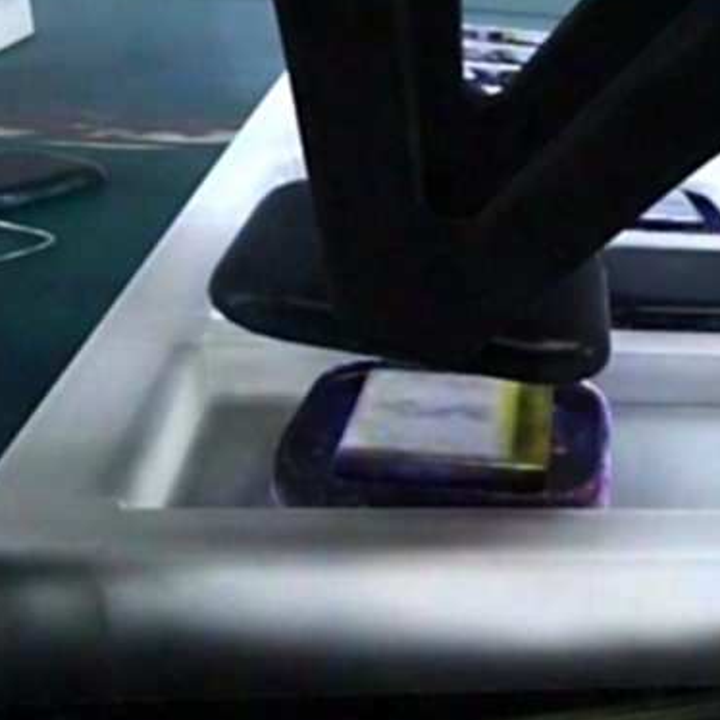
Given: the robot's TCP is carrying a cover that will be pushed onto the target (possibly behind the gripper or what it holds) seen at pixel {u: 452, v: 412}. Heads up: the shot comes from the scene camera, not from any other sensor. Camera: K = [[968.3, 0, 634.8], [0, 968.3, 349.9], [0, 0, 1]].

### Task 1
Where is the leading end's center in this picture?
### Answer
(427, 279)
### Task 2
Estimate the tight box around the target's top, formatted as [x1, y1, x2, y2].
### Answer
[330, 364, 553, 467]
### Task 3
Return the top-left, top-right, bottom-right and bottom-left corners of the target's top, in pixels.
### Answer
(369, 364), (553, 377), (549, 467), (330, 453)
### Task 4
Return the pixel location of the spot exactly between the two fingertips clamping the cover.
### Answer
(423, 259)
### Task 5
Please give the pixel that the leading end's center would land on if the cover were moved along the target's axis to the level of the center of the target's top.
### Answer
(424, 457)
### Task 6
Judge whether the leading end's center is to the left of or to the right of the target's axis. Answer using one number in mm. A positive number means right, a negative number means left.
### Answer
-3.7
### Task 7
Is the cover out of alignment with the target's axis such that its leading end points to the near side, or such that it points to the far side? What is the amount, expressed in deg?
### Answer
7 degrees to the far side
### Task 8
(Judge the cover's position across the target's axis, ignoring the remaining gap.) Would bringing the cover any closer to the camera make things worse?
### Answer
Yes
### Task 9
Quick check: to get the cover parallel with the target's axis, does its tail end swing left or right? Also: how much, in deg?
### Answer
7 degrees left
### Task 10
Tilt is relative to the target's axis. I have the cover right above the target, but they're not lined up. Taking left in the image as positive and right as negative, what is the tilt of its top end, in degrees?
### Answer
-7°
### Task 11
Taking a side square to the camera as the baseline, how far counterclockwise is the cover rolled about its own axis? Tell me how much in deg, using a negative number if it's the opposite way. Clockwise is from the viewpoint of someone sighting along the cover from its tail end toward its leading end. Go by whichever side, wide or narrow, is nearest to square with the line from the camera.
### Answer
-2
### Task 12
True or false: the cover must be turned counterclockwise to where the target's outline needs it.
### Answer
False
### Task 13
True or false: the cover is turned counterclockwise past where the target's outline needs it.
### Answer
True
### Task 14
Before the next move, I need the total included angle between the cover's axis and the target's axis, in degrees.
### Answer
10
